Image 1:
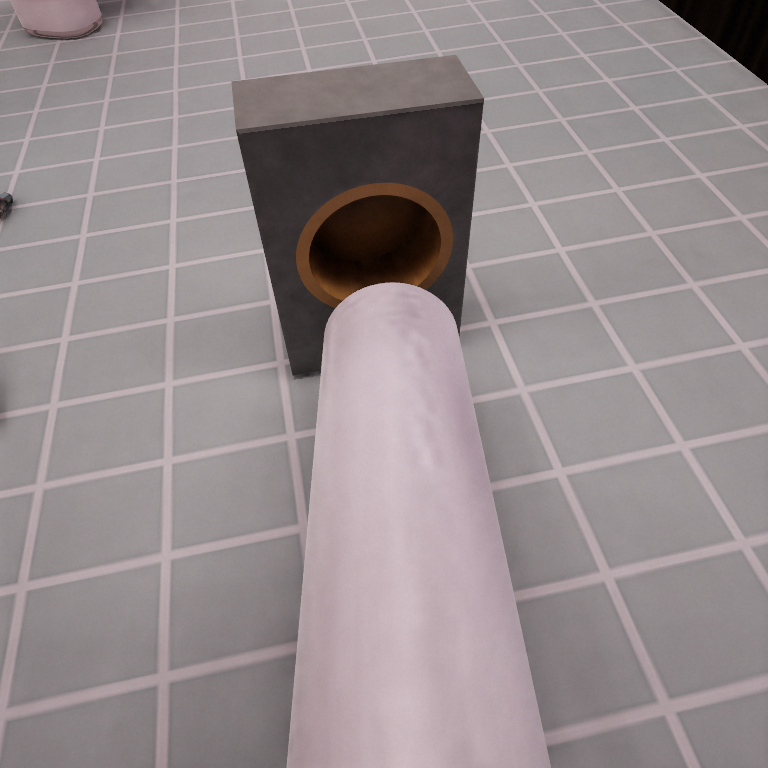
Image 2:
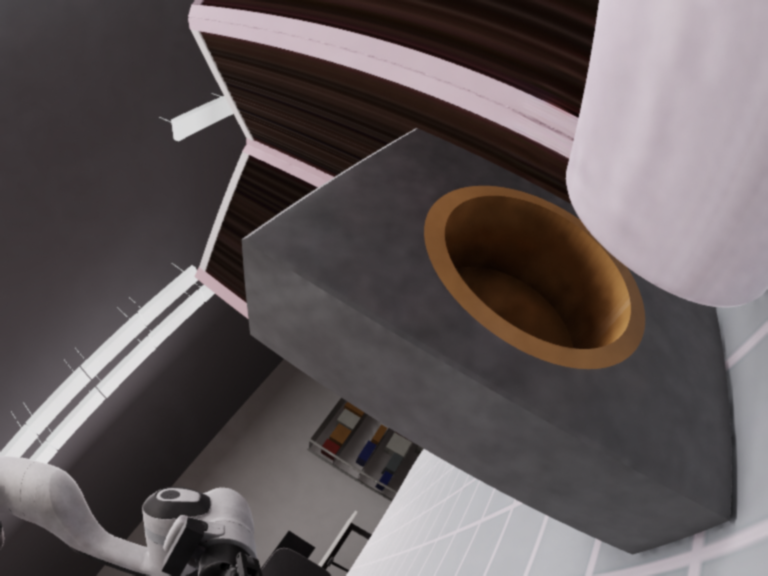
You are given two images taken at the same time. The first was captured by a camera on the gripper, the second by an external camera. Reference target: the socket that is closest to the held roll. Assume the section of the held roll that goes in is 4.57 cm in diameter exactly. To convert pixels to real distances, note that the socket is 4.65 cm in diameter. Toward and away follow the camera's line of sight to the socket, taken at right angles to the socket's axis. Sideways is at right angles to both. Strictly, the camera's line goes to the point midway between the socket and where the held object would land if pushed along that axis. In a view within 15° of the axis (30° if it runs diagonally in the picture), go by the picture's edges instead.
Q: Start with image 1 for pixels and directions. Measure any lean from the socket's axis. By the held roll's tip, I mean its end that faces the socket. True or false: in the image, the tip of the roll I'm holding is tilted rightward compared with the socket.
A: True

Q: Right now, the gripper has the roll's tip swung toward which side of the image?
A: Right

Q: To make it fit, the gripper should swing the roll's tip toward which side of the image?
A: Left

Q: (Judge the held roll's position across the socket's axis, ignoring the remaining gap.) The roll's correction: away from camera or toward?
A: Toward the camera.

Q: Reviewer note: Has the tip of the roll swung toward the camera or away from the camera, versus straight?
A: The tip has swung 13.1° away from the camera.

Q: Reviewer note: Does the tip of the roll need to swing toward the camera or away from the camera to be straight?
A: The tip needs to swing 13.1° toward the camera.
